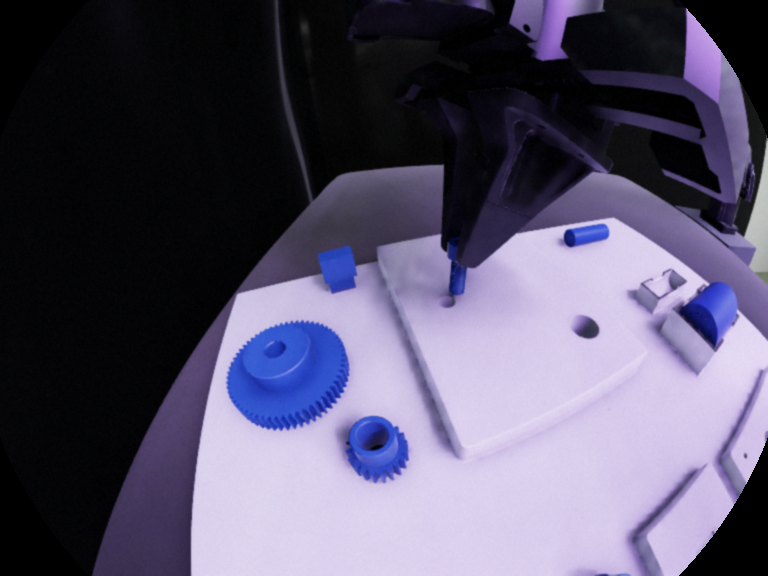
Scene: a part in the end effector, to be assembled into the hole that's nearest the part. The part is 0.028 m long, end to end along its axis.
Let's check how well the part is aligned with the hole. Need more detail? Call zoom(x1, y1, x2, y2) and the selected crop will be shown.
zoom(410, 230, 510, 330)
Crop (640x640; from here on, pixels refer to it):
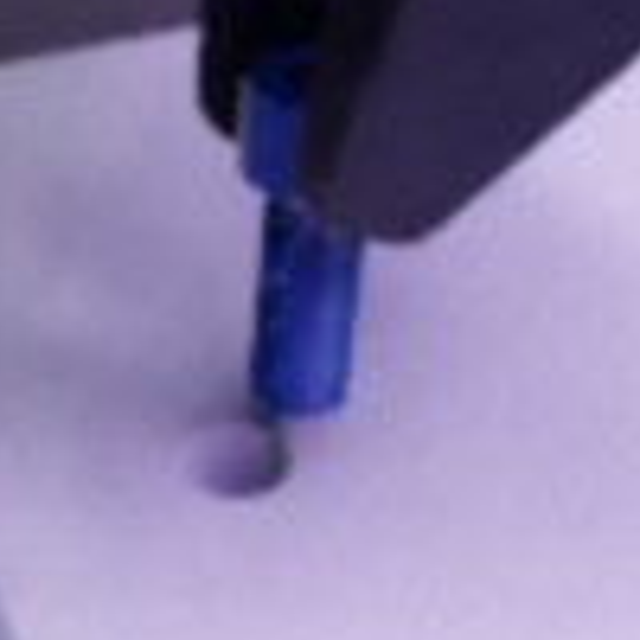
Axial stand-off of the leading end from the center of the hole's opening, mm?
2.6 mm
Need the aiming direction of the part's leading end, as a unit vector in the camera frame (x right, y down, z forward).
[0.07, 0.83, 0.56]
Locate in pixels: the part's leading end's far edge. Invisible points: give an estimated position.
(298, 363)
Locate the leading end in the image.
(298, 391)
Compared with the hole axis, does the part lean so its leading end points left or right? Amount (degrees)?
2° left
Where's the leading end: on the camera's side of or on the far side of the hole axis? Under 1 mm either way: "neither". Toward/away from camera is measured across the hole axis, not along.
Far side
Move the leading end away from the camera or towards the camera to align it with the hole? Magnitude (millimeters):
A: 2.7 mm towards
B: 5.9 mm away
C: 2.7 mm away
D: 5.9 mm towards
D
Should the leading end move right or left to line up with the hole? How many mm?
4.9 mm left
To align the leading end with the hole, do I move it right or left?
Left
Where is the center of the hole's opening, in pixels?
(235, 459)
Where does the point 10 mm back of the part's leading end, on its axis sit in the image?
(307, 287)
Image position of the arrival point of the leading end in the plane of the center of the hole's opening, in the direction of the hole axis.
(296, 416)
